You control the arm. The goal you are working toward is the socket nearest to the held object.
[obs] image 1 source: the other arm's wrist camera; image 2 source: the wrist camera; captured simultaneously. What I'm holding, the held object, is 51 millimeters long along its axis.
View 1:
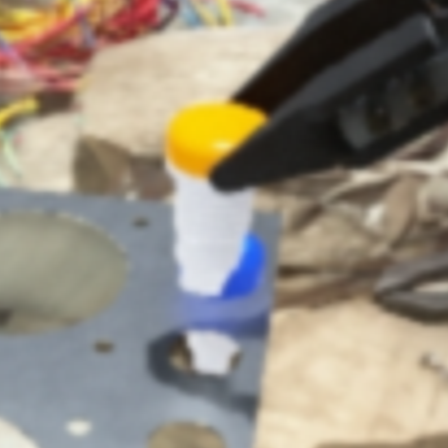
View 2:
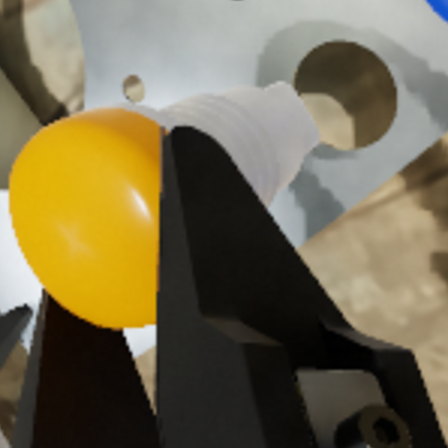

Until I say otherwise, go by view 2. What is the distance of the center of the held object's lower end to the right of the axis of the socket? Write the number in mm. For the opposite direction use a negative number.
-0.9

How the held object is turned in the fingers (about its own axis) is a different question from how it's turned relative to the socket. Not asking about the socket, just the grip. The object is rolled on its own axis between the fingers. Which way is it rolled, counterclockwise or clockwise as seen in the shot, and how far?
Clockwise, 13.6°

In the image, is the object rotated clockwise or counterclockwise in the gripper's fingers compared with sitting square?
clockwise

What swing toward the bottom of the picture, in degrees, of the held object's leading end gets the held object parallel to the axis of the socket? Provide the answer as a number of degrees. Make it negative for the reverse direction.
0.8

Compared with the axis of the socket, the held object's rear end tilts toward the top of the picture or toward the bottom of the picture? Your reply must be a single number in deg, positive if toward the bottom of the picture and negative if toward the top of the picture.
0.8
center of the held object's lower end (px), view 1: [205, 282]
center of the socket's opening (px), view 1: [204, 352]
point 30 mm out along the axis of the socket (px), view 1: [212, 269]
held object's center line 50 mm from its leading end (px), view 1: [222, 120]
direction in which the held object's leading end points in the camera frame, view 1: [0.02, 0.74, 0.67]
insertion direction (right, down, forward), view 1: [0.03, 0.75, 0.66]
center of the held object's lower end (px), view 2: [277, 125]
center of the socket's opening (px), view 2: [343, 96]
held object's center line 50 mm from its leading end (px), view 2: [78, 237]
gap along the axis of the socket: 25.3 mm
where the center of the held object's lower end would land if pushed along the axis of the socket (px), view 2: [339, 89]
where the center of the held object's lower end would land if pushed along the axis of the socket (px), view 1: [200, 351]
